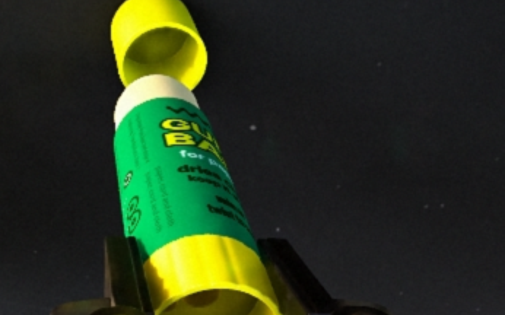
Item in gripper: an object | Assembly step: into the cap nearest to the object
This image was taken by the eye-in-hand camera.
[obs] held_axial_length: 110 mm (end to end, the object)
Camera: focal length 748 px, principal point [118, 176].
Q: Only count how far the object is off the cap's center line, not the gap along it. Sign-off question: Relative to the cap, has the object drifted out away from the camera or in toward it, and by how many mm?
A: Out away from the camera, 5 mm
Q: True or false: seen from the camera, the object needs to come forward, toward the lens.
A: True
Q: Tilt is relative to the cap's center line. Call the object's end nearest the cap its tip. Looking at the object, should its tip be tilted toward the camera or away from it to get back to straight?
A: toward
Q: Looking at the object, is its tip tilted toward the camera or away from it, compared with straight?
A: away
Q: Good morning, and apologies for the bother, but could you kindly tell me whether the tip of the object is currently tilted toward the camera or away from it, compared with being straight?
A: Away
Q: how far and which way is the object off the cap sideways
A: 7 mm left
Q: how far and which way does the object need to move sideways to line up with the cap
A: 7 mm right
